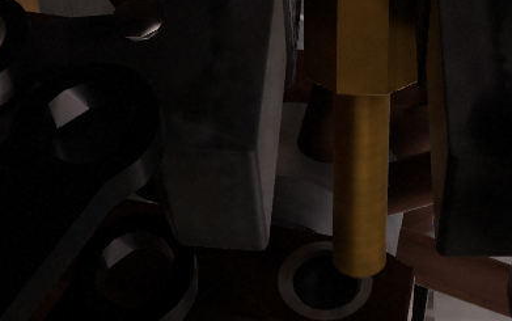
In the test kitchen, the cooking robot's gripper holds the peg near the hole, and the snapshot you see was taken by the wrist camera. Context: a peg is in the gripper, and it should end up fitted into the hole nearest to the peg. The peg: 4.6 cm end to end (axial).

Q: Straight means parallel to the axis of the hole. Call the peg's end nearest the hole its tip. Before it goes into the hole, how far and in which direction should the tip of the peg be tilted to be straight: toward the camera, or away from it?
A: 12° away from the camera
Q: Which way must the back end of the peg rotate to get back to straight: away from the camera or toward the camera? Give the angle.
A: Toward the camera, 12°
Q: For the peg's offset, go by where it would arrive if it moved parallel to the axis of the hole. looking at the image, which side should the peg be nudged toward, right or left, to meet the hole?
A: left
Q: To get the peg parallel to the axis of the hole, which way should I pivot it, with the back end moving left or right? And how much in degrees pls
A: Left, 1°
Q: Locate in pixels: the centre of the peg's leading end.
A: (358,267)
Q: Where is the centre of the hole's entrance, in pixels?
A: (325,279)
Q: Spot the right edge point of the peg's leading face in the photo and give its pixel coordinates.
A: (385,267)
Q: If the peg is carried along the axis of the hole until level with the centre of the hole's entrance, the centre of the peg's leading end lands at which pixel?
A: (359,282)
